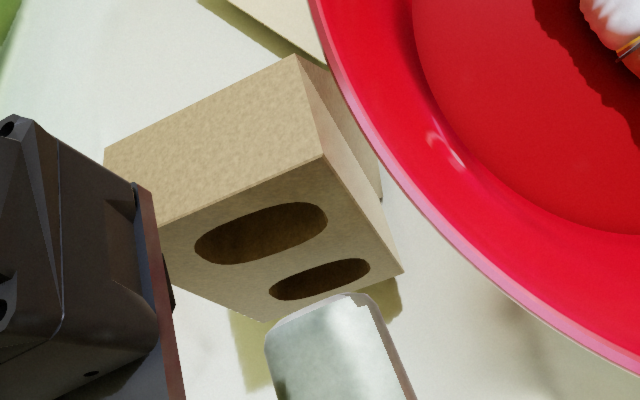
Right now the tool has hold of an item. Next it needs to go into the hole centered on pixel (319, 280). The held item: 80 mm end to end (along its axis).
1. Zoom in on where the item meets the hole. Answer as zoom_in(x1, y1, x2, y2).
zoom_in(160, 120, 440, 400)
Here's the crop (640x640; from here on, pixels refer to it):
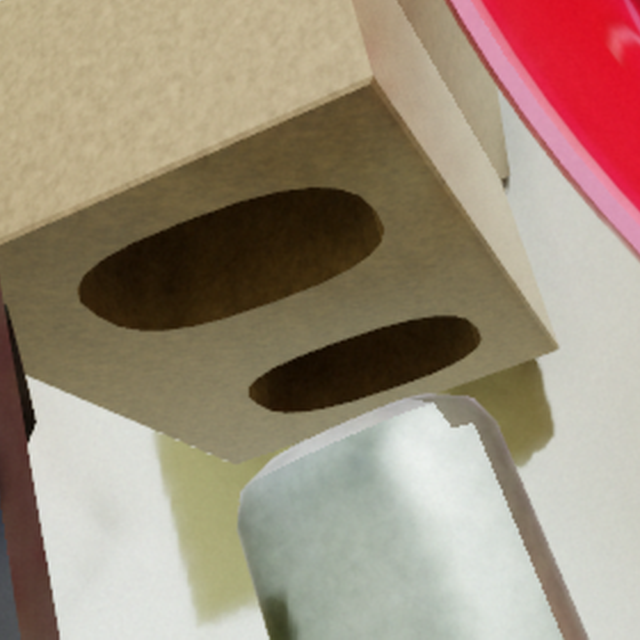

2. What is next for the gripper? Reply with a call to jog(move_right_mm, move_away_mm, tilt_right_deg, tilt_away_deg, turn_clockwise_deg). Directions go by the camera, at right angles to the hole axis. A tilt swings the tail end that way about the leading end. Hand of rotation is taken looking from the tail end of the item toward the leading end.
jog(4.7, 20.0, -8, -8, 0)

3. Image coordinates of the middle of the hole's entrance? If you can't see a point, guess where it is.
[365, 367]

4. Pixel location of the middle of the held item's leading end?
[352, 431]

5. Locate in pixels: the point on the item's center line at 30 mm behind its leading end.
[418, 614]

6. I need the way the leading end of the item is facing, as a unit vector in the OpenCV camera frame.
[-0.35, -0.84, 0.41]

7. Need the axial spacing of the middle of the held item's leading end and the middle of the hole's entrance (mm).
19 mm

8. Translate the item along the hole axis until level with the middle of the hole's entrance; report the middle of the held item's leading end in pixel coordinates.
[331, 331]
